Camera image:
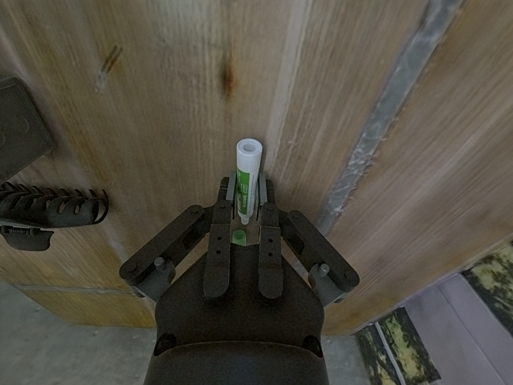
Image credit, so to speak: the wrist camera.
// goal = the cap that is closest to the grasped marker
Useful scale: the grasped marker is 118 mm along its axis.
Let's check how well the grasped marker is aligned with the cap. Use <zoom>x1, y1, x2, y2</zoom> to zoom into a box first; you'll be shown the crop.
<zoom>200, 170, 300, 270</zoom>
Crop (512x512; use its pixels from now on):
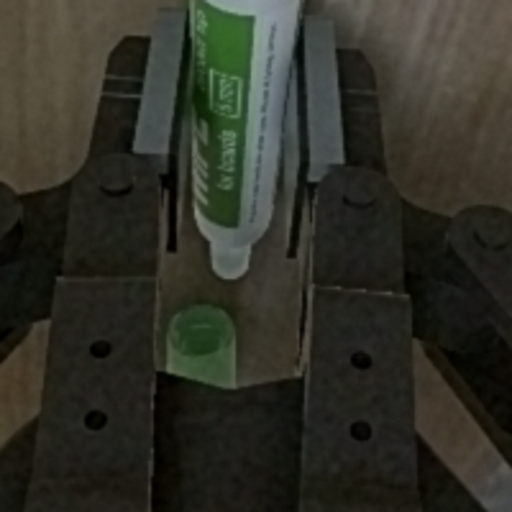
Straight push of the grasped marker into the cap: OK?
No. Swing the grasped marker's tail end 10.9° away from the camera, pivoting on its leading end. Move the grasped marker 5 mm left and 4 mm towards the camera. Then slide it straight in.
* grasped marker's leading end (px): (224, 278)
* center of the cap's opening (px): (201, 330)
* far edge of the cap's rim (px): (201, 307)
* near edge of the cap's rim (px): (201, 355)
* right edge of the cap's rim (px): (230, 330)
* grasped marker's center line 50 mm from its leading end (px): (232, 155)
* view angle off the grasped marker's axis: 27.7°
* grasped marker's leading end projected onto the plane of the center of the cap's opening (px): (224, 315)
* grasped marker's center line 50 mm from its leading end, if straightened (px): (227, 117)
